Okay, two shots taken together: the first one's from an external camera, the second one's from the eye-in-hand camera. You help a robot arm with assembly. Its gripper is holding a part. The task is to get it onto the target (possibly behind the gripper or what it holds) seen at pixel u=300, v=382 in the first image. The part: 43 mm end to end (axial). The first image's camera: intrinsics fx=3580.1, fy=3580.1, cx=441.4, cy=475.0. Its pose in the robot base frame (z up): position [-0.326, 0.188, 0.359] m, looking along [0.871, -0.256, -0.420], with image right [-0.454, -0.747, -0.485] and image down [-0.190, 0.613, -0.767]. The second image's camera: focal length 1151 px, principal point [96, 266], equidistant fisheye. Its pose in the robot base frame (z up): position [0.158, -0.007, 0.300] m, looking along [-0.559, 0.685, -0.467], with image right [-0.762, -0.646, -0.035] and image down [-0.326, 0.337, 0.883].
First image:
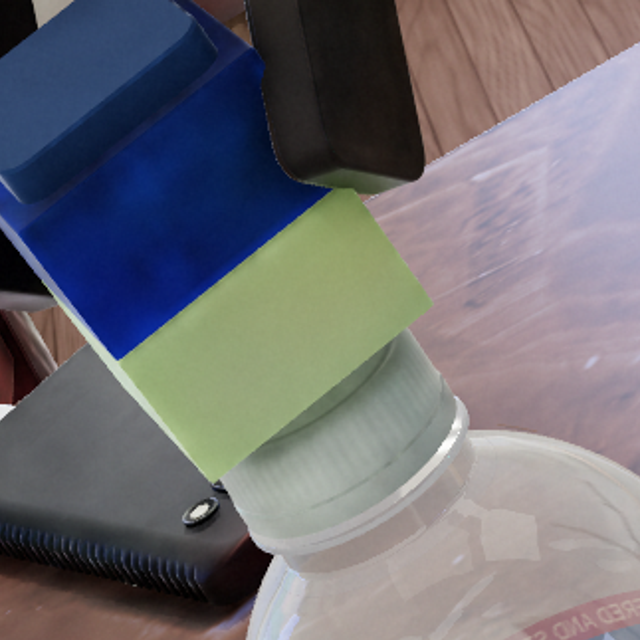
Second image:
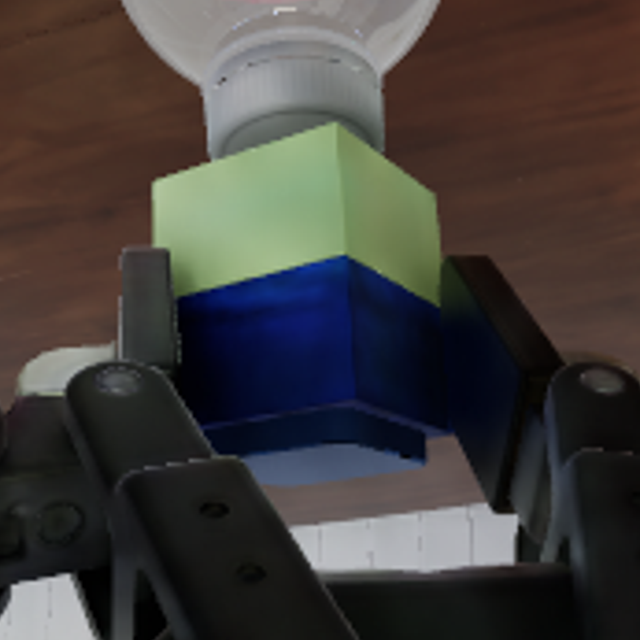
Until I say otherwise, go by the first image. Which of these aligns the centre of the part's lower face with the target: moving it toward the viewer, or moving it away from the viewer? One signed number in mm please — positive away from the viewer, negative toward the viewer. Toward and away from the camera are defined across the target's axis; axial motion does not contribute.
+0.2
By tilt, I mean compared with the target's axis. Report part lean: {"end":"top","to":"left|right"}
{"end":"top","to":"left"}
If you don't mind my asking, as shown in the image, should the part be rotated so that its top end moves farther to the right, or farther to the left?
Its top end should move 3° farther to the right.
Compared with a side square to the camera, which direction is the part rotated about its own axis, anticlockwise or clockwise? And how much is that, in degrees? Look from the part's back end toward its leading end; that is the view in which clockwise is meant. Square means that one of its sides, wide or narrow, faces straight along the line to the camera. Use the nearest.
5° anticlockwise
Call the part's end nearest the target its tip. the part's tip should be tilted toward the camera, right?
yes
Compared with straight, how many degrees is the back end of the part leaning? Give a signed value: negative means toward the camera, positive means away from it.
-7°
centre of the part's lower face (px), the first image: [274, 346]
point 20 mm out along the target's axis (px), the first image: [212, 244]
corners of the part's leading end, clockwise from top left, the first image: [122, 385], [331, 217], [436, 305], [213, 485]
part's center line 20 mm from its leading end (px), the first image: [180, 220]
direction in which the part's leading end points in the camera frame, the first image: [0.50, 0.68, 0.53]
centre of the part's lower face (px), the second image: [298, 187]
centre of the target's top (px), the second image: [297, 155]
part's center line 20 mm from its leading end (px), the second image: [305, 312]
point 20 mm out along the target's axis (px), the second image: [304, 269]
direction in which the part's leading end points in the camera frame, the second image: [0.01, -0.94, 0.34]
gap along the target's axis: 5.6 mm
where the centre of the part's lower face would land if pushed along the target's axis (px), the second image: [296, 156]
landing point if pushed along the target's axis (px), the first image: [299, 384]
